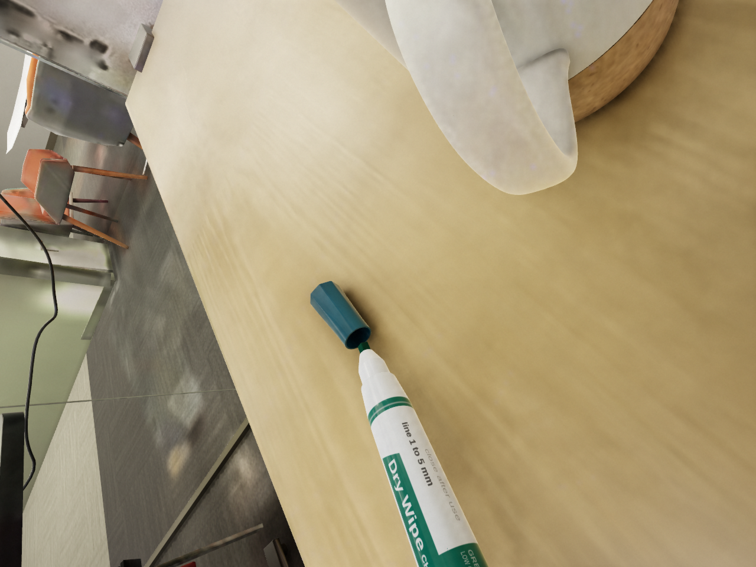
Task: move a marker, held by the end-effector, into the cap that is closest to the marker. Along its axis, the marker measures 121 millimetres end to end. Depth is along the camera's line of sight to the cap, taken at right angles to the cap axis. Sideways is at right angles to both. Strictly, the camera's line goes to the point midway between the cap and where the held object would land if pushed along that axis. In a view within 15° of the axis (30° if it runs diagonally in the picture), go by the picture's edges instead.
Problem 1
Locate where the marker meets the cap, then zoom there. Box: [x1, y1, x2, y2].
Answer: [310, 290, 420, 400]
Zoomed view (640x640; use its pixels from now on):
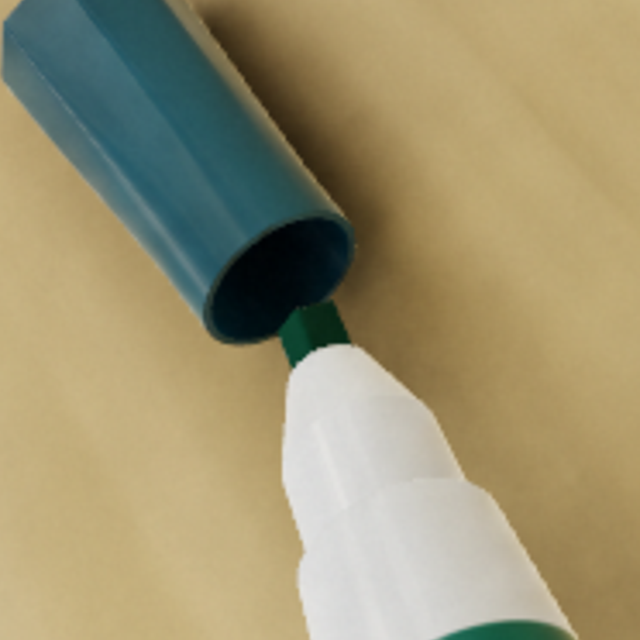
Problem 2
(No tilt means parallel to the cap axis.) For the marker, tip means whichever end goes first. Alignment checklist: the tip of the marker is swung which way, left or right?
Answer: right
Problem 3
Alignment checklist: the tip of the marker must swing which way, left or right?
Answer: left
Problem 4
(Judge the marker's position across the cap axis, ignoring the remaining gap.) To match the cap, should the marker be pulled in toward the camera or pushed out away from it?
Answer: Pushed out
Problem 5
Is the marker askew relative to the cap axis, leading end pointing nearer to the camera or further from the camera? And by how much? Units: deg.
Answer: Further, 10 degrees
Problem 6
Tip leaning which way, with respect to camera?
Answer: Away from the camera.
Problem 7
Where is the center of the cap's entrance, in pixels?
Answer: (281, 279)
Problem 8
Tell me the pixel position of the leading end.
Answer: (310, 306)
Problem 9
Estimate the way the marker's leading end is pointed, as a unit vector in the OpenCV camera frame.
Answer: [-0.32, -0.59, 0.74]
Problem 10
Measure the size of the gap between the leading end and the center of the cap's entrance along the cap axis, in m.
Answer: 0.005 m
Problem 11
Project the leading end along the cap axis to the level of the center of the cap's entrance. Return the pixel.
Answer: (275, 262)
